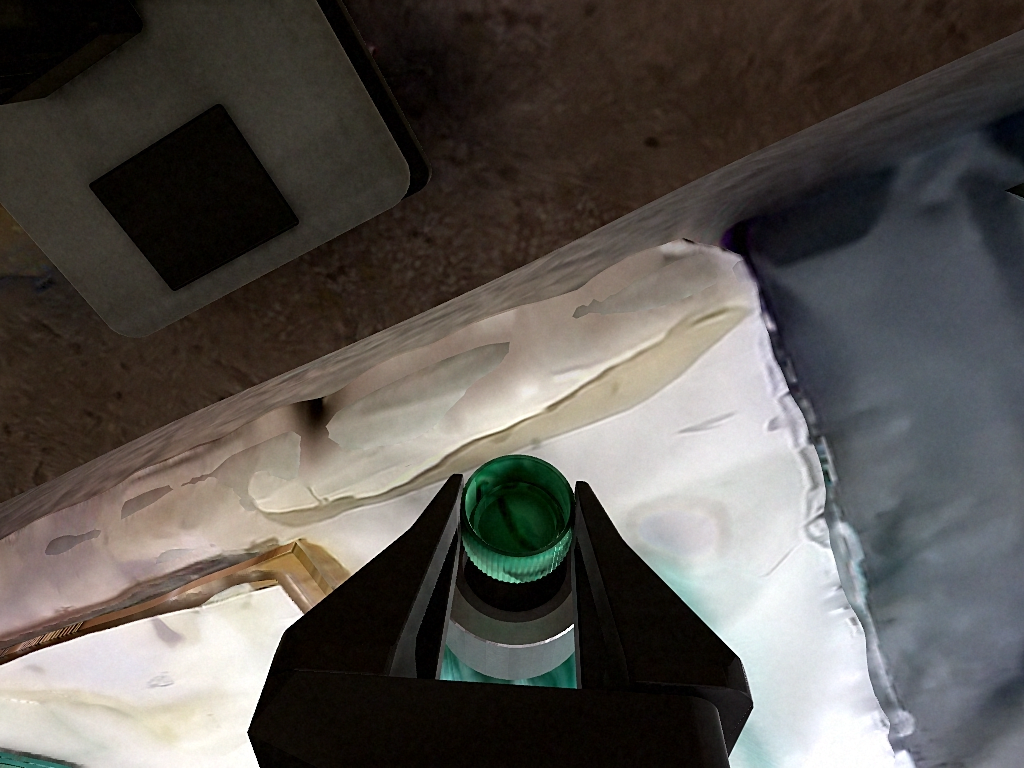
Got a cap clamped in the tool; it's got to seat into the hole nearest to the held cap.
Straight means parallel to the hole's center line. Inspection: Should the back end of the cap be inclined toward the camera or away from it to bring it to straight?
The back end should be inclined 5° away from the camera.

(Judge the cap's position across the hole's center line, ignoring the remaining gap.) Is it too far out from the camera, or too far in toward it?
Too far in toward the camera, 2.9 mm.

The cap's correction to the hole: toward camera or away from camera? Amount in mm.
Away from camera, 2.9 mm.
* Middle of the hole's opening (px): [514, 560]
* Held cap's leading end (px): [516, 531]
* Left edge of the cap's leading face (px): [461, 527]
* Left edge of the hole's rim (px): [462, 557]
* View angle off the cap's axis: 26°
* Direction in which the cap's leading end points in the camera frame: [-0.02, 0.62, 0.78]
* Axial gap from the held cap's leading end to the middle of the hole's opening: 22.9 mm
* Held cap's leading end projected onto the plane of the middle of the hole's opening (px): [513, 569]
